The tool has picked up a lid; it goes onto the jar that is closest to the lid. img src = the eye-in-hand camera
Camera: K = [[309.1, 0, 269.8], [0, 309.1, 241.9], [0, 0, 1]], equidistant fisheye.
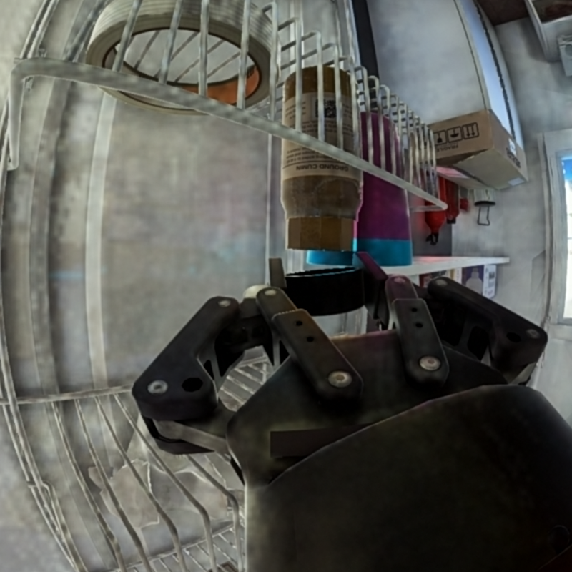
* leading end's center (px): (321, 271)
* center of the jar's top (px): (321, 250)
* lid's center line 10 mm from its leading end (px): (322, 290)
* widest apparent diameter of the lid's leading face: 83 px
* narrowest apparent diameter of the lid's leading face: 6 px
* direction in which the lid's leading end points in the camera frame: [-0.09, -0.99, 0.04]
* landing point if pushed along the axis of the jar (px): (322, 250)
